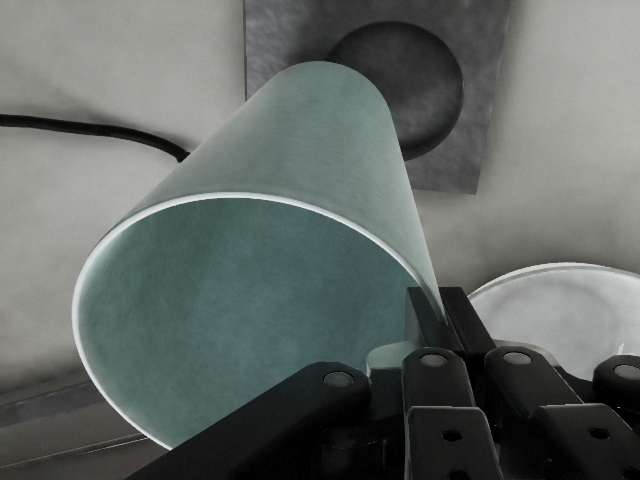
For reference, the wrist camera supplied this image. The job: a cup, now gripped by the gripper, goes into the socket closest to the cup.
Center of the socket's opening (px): (388, 96)
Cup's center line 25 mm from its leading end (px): (313, 157)
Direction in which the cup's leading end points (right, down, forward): [0.12, -0.55, 0.83]
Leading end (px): (321, 129)
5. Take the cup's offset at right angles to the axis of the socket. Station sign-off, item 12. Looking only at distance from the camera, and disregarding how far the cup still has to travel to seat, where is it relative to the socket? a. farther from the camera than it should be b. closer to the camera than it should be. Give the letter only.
a
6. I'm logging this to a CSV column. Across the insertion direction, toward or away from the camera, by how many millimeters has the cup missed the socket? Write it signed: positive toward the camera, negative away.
-12
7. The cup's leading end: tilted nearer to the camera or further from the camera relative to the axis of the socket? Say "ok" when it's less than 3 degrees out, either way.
ok
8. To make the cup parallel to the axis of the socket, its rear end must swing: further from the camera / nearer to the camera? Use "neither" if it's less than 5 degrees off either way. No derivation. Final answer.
neither
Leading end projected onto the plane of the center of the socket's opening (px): (326, 112)
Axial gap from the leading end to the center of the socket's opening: 18 mm
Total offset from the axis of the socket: 26 mm
